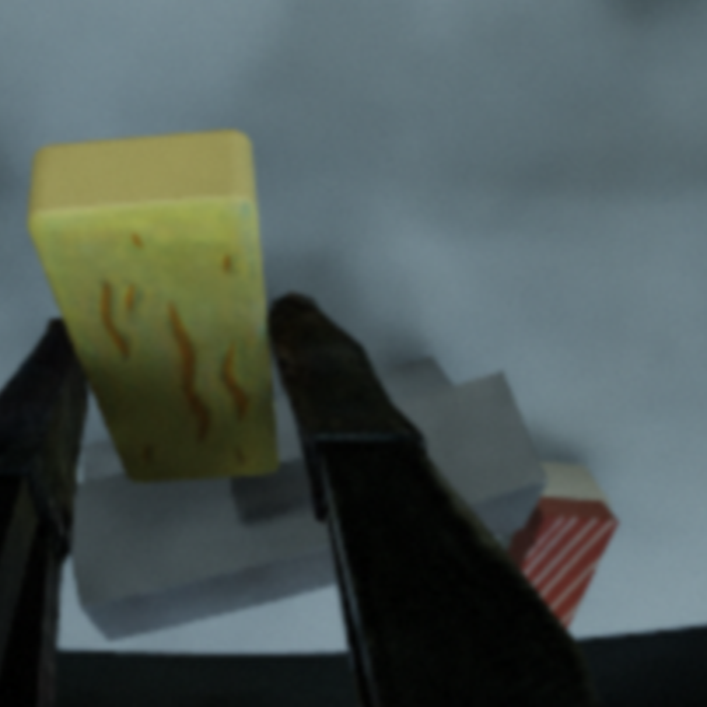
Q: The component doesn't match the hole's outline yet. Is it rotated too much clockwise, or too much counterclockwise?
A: It's rotated too much clockwise.
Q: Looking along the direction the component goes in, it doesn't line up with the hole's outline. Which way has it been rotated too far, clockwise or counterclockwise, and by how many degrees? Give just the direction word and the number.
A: clockwise 11.2
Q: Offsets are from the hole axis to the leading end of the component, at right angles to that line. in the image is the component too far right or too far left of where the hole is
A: too far left
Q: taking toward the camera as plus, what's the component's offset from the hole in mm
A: +4.1 mm
